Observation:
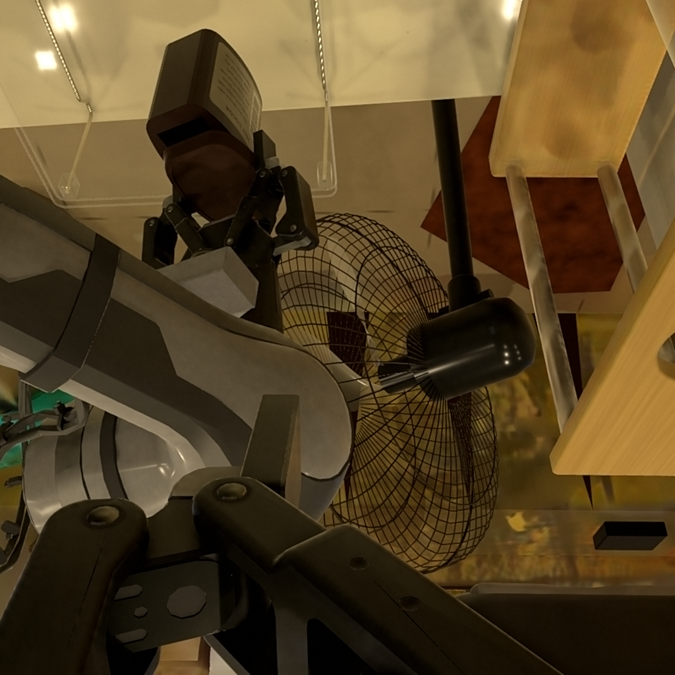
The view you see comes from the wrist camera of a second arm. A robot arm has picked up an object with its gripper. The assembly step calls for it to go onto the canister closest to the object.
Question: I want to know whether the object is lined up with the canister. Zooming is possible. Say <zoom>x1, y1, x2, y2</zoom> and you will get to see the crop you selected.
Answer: <zoom>120, 30, 410, 320</zoom>
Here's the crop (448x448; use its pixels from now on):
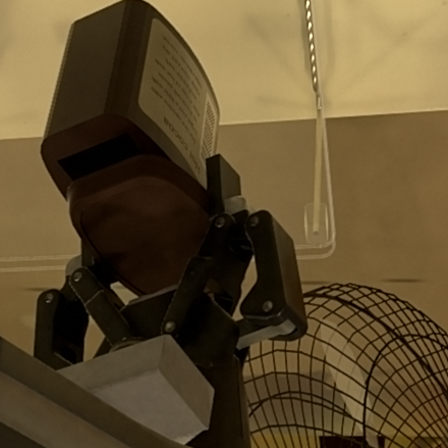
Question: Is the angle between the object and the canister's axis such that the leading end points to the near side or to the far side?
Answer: near side
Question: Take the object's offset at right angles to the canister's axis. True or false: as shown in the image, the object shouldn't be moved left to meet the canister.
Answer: False
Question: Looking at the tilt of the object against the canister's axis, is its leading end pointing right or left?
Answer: left
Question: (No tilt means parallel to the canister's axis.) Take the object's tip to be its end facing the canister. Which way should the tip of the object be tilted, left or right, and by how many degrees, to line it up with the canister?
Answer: Right, 5 degrees
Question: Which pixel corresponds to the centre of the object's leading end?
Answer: [161, 229]
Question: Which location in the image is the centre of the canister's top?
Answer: [126, 192]
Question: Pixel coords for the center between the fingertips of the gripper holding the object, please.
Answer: [157, 179]
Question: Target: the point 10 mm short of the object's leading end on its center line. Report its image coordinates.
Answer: [160, 244]
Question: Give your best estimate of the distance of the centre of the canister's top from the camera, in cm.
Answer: 61.6 cm
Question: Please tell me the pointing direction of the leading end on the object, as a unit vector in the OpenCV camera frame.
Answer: [-0.05, -0.86, 0.50]
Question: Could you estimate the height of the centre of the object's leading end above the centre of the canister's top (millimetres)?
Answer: 23.8
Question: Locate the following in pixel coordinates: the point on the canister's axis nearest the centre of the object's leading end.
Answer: [121, 224]
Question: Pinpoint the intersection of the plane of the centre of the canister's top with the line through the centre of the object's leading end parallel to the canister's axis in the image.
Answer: [166, 197]
